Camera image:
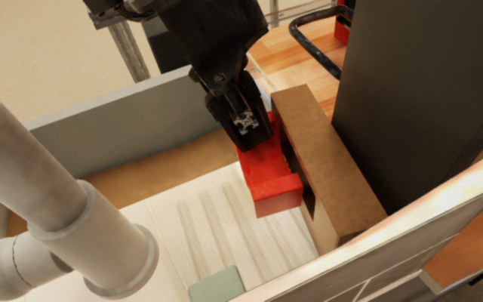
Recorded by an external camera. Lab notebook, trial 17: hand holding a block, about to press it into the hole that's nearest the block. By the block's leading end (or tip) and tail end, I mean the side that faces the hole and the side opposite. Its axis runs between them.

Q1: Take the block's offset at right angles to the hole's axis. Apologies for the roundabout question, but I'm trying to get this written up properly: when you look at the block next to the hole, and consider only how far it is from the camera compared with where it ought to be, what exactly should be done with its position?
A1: Move it closer to the camera

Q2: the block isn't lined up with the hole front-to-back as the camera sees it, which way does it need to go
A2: forward, toward the camera

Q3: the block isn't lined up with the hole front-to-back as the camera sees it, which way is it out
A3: back, away from the camera

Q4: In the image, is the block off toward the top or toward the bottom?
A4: Top

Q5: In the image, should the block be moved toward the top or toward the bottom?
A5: Bottom

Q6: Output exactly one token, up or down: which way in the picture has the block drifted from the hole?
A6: up
